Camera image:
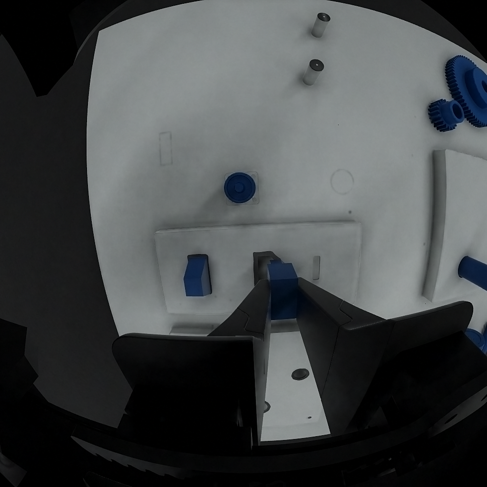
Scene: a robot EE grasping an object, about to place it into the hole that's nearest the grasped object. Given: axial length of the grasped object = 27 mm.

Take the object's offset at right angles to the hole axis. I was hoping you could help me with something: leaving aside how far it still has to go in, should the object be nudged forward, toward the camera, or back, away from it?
forward

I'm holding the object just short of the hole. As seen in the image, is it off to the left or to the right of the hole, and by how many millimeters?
To the right, 5.0 mm

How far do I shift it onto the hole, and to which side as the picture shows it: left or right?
5.0 mm to the left

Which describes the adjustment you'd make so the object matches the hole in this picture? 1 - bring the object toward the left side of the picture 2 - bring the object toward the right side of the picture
1

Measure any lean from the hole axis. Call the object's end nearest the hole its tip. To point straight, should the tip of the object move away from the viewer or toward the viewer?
away

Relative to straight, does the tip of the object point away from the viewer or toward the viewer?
toward
